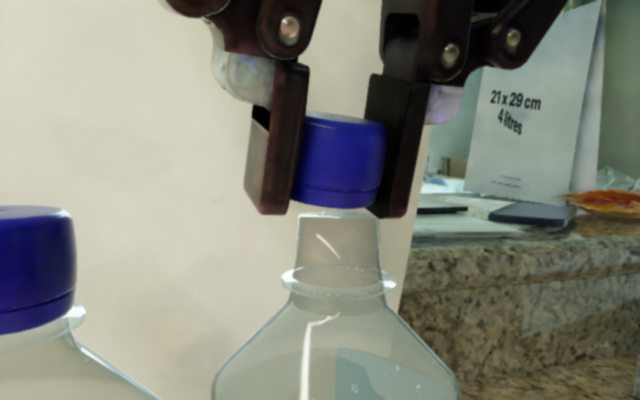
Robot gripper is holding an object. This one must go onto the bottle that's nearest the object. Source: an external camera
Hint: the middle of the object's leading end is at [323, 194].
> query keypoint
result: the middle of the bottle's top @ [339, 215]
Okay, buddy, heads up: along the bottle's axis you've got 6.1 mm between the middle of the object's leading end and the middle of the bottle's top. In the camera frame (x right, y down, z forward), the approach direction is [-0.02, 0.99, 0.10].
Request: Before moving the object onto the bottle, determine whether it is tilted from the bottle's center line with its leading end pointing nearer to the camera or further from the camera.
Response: further
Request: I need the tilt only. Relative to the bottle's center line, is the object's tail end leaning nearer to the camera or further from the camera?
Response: nearer
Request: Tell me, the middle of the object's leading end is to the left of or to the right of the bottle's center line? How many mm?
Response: 4.5 mm left
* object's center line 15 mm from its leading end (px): [331, 141]
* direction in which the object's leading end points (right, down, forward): [-0.14, 0.96, 0.24]
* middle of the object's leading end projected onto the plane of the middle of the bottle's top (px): [323, 216]
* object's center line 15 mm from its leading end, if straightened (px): [324, 140]
